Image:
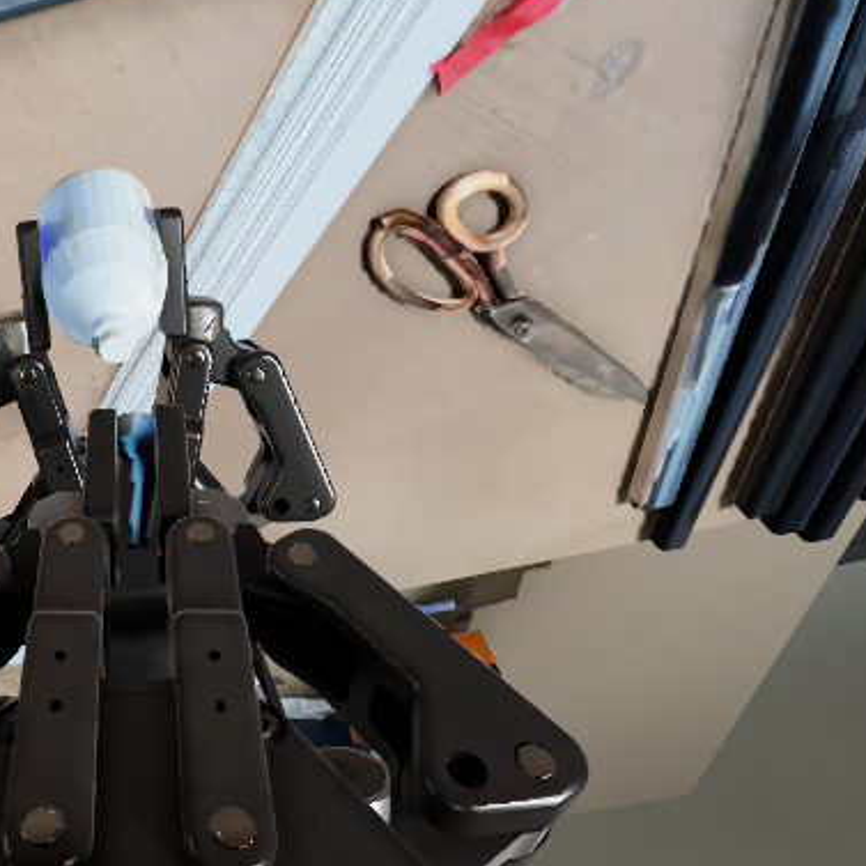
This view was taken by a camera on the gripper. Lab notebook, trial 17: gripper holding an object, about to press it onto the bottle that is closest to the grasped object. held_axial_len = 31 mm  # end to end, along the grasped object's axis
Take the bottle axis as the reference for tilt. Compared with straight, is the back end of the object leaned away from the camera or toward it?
Away from the camera

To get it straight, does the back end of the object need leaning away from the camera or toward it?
Toward the camera

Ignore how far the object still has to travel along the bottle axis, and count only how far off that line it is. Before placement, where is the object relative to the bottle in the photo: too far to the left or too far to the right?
It's too far to the right.

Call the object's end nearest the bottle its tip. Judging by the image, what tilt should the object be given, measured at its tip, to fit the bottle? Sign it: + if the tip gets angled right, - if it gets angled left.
-10°

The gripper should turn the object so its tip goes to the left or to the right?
So the tip goes to the left.
